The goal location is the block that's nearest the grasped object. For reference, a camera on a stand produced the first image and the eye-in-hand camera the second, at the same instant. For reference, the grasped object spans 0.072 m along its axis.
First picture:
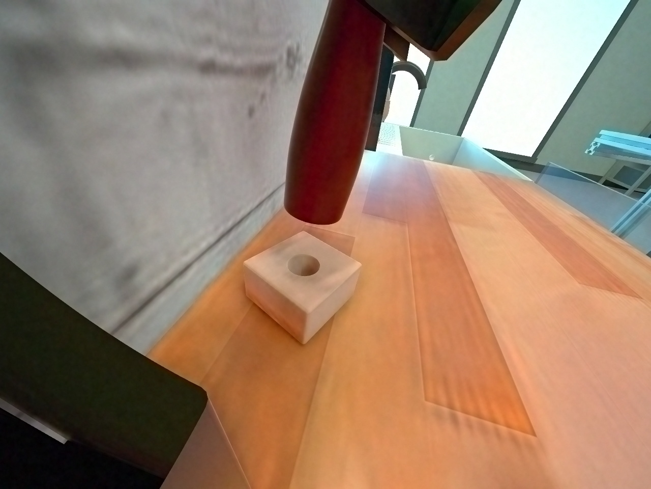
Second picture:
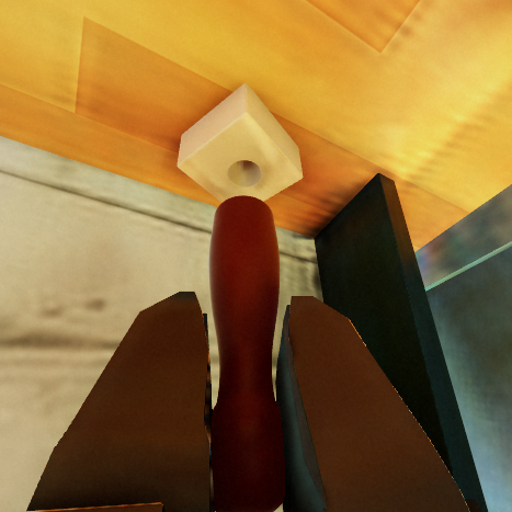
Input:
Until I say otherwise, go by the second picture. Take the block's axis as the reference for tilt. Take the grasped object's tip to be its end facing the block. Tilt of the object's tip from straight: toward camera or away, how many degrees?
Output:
Away, 6°
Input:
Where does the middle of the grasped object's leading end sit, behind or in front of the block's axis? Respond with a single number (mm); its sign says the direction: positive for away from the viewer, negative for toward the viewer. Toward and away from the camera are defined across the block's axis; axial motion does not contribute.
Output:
-0.5
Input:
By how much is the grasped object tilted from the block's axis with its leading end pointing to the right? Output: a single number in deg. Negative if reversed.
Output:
0
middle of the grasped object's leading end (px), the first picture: [312, 210]
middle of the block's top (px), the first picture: [305, 262]
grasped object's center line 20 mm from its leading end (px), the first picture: [329, 137]
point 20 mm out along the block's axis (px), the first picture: [310, 210]
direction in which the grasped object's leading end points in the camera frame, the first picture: [-0.23, 0.80, 0.55]
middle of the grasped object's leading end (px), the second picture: [244, 218]
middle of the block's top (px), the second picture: [241, 172]
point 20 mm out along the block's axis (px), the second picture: [242, 218]
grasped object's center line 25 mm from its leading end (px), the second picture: [244, 286]
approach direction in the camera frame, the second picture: [-0.06, -0.83, 0.55]
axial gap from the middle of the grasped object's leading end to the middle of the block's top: 20.5 mm
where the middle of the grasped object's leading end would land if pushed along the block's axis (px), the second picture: [243, 171]
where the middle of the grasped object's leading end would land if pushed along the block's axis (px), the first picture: [306, 263]
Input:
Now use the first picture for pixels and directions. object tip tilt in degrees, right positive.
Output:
-6
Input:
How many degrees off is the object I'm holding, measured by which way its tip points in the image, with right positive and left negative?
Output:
-6°
